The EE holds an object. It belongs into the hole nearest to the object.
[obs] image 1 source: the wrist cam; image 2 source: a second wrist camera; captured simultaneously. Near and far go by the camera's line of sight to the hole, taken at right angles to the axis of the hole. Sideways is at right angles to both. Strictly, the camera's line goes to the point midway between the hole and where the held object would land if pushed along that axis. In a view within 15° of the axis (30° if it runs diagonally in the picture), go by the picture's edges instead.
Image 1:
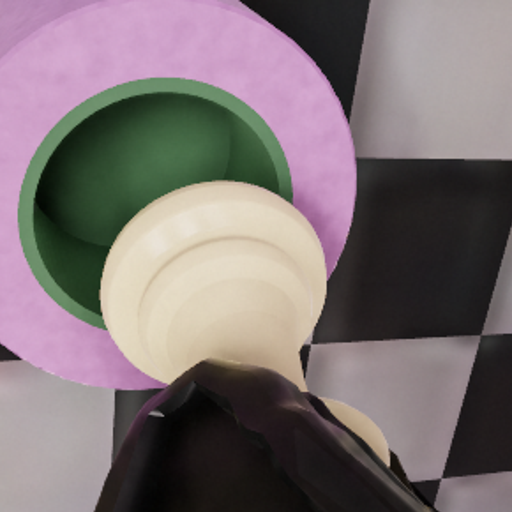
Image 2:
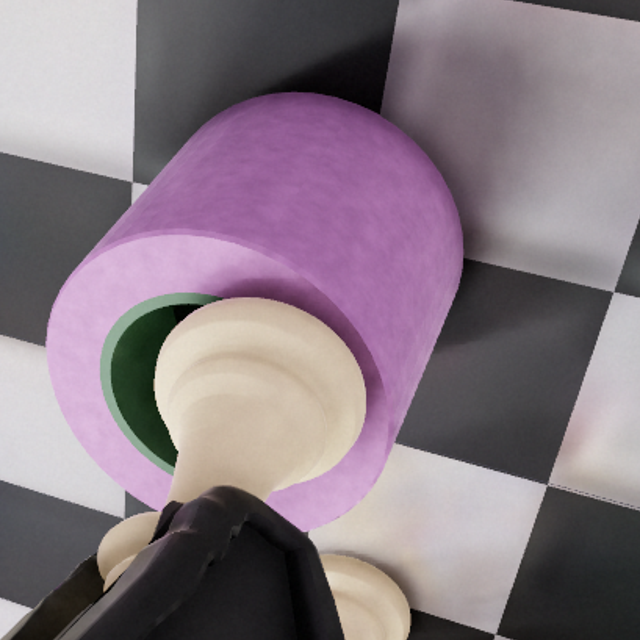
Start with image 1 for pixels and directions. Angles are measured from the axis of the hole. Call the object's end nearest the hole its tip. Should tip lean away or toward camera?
away
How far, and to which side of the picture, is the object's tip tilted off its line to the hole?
4° to the right
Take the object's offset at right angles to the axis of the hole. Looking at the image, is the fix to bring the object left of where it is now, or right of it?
The fix is to bring it left.
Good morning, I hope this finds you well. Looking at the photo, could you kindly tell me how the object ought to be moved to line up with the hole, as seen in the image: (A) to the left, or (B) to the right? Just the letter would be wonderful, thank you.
A
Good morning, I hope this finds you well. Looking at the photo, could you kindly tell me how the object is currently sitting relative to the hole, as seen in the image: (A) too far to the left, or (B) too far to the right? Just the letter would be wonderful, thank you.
B
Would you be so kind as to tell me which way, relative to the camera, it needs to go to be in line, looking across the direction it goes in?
Toward the camera
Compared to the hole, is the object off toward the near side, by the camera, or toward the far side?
Toward the far side, 9.0 mm.
